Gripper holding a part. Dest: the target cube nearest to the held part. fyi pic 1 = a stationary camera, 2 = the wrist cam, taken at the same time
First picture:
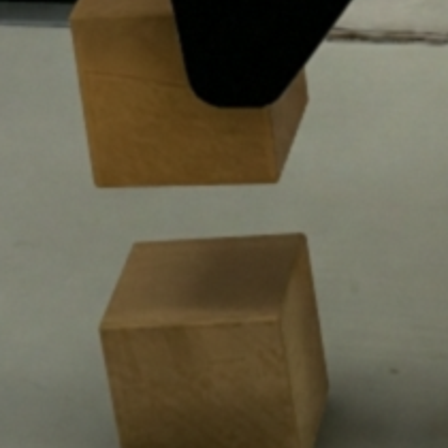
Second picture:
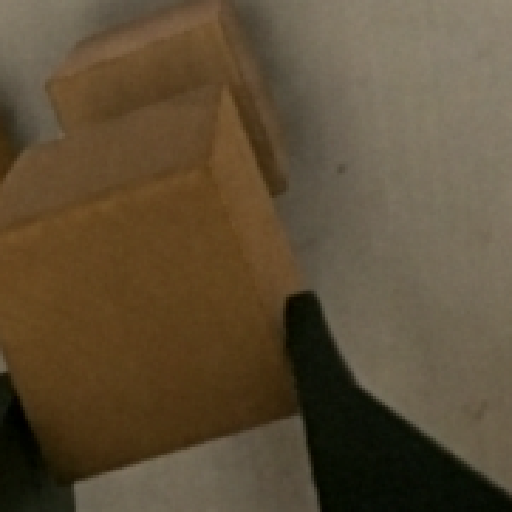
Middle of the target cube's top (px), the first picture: (203, 277)
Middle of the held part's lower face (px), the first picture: (203, 145)
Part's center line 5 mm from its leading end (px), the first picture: (200, 117)
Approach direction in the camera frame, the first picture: [0.12, 0.91, 0.40]
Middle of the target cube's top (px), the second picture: (164, 138)
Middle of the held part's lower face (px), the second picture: (161, 214)
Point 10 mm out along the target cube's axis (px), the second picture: (158, 160)
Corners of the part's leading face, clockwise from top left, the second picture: (20, 149), (225, 78), (303, 281), (100, 346)
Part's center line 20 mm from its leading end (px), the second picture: (142, 286)
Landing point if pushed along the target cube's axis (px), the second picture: (176, 157)
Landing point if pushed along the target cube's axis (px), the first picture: (224, 274)
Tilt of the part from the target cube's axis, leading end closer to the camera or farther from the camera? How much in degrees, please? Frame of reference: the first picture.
1.5° farther
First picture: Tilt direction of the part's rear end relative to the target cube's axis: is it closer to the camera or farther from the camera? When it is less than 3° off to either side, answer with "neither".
neither
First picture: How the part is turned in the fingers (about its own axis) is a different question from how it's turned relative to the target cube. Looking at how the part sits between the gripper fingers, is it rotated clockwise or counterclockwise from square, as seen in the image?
Counterclockwise
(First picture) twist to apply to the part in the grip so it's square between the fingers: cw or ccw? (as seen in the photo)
cw
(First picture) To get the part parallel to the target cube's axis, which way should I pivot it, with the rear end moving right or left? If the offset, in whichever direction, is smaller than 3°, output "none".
none
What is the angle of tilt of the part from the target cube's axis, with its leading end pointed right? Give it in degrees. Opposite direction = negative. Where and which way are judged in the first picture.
-1.5
